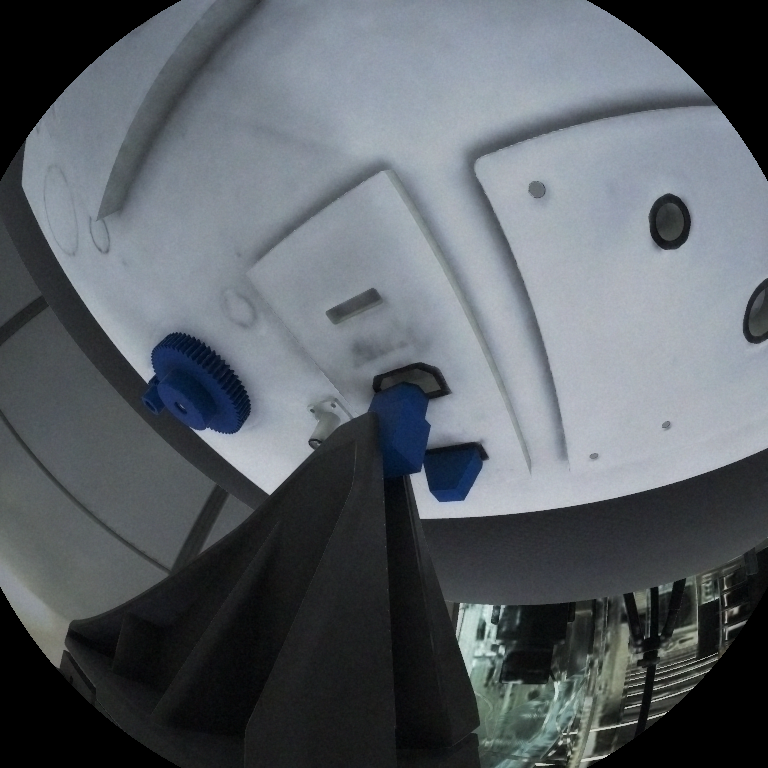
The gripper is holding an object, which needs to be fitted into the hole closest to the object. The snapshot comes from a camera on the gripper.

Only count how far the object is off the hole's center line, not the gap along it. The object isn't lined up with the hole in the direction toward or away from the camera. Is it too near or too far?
Too far
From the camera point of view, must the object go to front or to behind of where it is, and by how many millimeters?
To front, 4 mm
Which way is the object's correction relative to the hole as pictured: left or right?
Right
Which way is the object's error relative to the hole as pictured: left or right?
Left
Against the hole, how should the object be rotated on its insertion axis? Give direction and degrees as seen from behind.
Clockwise 8°
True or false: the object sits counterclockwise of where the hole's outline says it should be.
True.
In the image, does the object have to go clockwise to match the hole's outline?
Yes.
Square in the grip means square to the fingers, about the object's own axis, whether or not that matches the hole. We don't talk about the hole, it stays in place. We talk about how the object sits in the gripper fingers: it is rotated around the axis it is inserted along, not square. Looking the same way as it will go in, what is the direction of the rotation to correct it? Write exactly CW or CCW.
CW
